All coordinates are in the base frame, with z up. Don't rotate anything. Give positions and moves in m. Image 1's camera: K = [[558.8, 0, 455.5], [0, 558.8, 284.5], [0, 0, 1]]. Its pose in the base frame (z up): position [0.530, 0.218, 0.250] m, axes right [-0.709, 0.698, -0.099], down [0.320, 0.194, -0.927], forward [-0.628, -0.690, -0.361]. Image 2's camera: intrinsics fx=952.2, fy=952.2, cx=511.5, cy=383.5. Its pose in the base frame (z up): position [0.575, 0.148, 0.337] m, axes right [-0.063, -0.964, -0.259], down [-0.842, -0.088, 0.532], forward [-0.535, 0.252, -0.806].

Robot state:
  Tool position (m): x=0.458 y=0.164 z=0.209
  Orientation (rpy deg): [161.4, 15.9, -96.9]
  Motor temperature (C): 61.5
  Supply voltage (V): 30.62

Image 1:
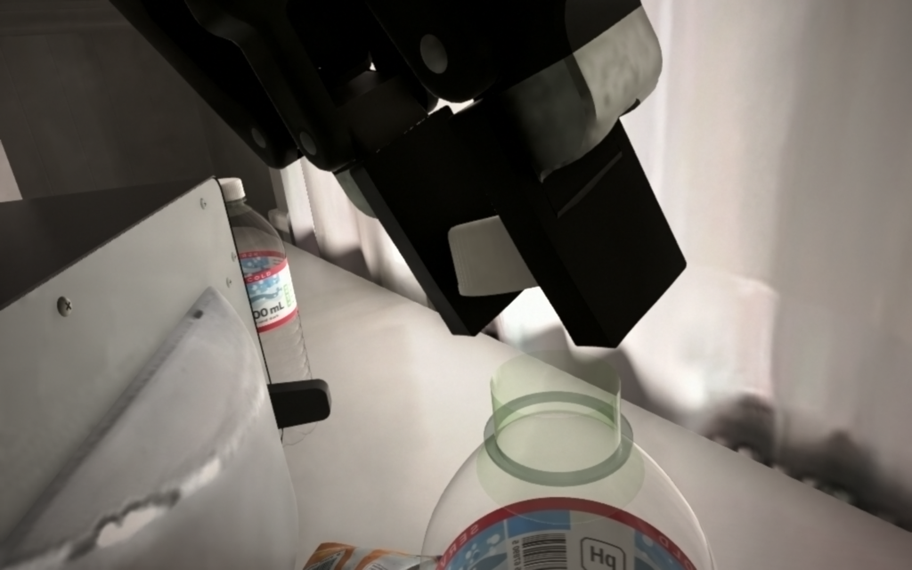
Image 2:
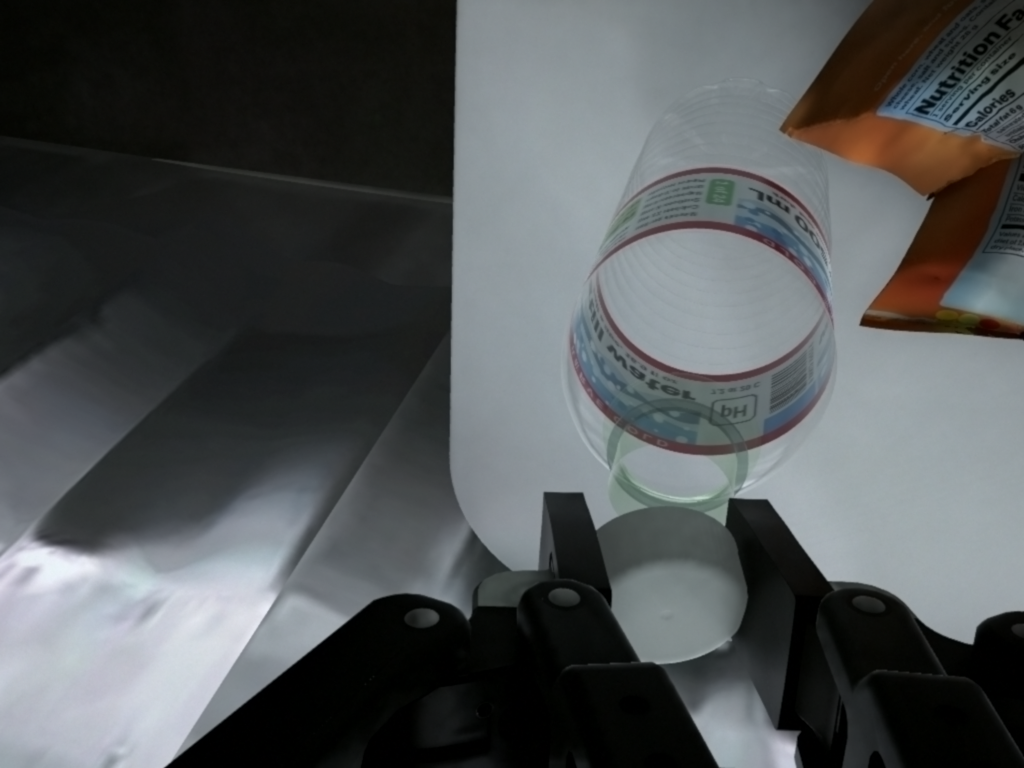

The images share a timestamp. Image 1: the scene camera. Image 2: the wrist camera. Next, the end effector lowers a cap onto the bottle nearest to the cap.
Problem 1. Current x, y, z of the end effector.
x=0.458 y=0.164 z=0.209
